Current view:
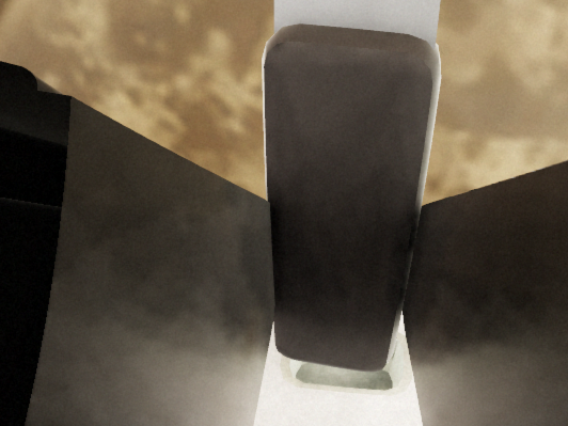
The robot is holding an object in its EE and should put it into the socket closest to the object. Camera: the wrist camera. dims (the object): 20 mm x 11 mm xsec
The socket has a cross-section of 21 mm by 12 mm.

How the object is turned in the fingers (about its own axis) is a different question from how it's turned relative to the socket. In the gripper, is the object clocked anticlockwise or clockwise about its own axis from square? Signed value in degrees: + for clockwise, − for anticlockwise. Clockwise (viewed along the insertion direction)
10

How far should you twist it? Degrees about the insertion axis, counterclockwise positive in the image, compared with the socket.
+5

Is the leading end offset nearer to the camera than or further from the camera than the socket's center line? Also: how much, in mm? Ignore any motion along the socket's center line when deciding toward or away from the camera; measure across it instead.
1.9 mm nearer

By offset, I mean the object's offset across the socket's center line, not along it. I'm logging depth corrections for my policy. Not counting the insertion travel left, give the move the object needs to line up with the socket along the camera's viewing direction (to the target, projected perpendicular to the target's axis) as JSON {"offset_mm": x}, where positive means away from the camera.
{"offset_mm": 1.9}

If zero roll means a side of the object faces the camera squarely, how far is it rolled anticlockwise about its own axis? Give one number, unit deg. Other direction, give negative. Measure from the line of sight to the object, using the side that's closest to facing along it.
-7

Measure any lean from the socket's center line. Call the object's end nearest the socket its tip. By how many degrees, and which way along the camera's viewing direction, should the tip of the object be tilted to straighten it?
10° away from the camera

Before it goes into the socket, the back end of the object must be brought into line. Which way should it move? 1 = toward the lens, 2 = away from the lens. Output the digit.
1
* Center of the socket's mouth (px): (347, 358)
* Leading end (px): (334, 348)
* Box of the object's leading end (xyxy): [281, 322, 386, 376]
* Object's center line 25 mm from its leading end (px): (341, 242)
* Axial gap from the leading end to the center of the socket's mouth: 7.6 mm
